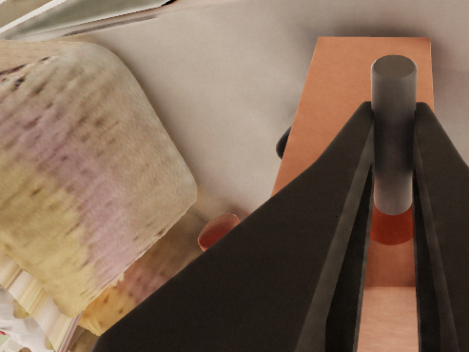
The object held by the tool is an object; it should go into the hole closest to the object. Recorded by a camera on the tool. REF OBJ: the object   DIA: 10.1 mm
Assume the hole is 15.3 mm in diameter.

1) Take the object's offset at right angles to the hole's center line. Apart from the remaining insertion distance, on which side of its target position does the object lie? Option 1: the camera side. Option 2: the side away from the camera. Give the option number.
2
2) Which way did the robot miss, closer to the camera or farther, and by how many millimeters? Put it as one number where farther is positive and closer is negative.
+2.4 mm
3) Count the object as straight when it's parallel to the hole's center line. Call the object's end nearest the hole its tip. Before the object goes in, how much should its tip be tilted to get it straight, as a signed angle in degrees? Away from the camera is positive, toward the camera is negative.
+2°
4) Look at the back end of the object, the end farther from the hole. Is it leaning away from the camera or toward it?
Away
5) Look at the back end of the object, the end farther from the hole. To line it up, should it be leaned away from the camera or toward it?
Toward it
